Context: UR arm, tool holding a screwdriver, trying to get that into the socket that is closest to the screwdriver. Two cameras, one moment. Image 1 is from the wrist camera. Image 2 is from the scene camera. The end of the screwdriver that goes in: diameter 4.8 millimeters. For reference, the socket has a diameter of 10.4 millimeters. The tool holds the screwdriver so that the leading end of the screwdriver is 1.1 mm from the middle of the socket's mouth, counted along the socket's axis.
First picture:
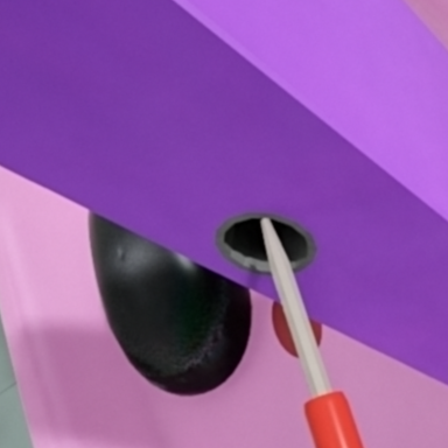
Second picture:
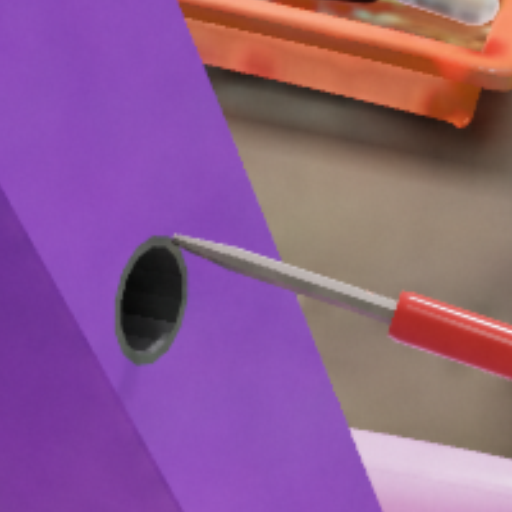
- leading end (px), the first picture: (265, 220)
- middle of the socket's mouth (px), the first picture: (266, 246)
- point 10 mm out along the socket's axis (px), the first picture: (259, 314)
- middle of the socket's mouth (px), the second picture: (152, 300)
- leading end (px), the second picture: (173, 238)
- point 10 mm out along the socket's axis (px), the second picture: (244, 317)
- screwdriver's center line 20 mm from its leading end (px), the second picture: (374, 306)
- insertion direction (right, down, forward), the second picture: [-0.89, -0.13, 0.43]
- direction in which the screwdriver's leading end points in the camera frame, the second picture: [-0.94, -0.31, 0.10]
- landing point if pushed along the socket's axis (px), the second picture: (163, 237)
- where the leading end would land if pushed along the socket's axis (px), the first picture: (265, 213)
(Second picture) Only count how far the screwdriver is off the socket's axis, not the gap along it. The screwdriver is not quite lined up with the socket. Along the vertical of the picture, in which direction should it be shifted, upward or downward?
Downward
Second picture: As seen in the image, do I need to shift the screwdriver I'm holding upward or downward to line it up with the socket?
downward
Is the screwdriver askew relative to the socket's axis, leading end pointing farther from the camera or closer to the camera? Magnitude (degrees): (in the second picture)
20 deg closer
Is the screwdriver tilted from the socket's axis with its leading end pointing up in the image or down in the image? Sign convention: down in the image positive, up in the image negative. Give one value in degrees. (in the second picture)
-9
